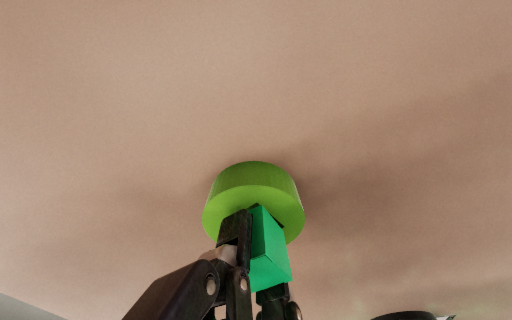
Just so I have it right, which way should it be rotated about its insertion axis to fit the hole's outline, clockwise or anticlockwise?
Anticlockwise
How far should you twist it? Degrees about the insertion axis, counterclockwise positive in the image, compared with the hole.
+8.2
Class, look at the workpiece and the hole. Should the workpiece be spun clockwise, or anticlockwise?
anticlockwise
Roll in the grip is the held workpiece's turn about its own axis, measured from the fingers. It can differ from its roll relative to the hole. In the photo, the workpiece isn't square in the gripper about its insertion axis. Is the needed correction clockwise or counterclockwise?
Counterclockwise
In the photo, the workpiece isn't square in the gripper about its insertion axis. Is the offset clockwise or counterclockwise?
Clockwise
